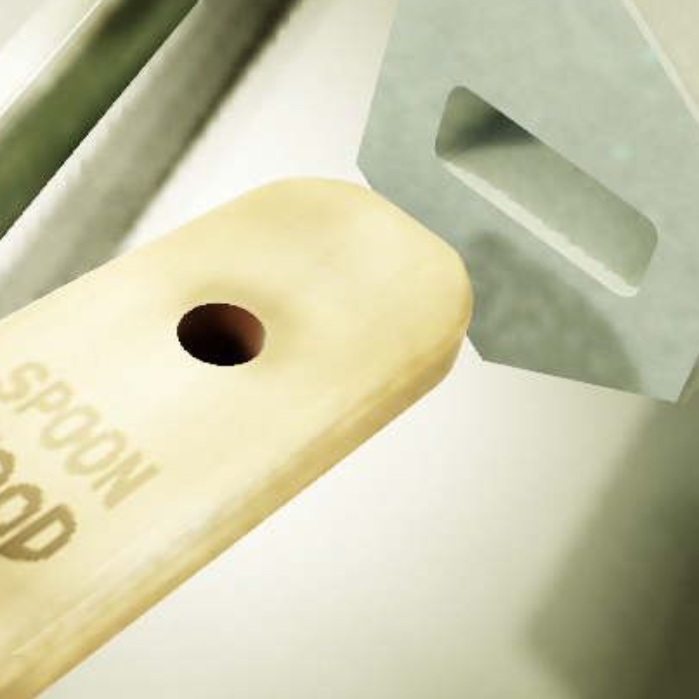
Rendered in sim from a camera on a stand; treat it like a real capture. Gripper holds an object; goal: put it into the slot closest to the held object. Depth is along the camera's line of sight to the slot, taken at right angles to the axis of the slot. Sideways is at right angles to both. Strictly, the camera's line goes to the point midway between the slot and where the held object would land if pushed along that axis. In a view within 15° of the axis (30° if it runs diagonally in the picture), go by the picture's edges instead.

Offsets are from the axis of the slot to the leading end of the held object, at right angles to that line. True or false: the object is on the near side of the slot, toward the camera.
False

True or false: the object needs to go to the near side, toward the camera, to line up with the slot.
True

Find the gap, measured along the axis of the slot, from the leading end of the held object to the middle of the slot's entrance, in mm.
12.7

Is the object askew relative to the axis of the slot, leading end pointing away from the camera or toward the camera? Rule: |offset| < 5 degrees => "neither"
neither

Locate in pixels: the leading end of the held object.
(410, 244)

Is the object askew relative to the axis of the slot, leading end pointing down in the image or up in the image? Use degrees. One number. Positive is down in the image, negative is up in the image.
0

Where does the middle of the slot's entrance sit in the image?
(542, 191)

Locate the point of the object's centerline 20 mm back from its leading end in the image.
(232, 359)

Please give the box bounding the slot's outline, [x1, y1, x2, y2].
[429, 77, 664, 305]

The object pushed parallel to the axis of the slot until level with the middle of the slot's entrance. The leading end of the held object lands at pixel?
(505, 183)

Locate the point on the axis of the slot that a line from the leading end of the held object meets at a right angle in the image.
(449, 253)

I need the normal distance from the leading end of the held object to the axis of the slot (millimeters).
4.1
